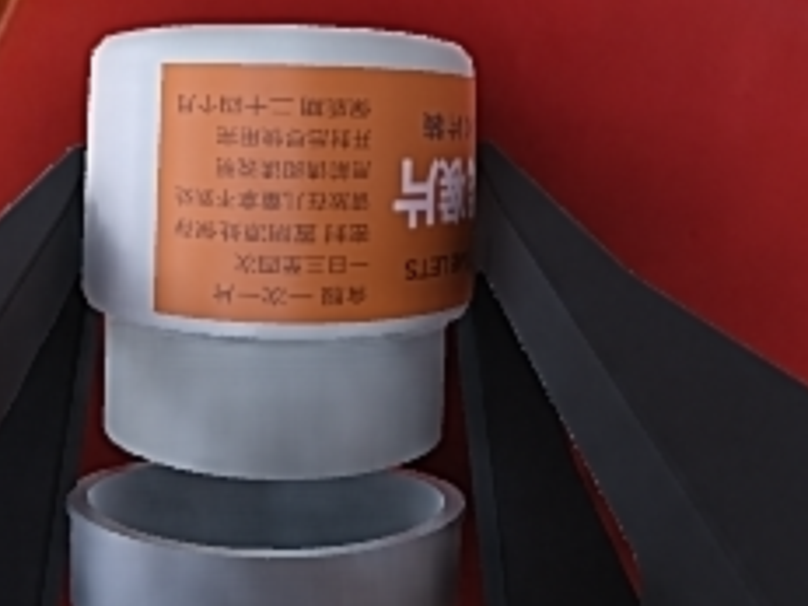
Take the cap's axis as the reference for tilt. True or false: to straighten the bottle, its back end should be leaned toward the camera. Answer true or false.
false
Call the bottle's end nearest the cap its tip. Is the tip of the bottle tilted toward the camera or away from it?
away
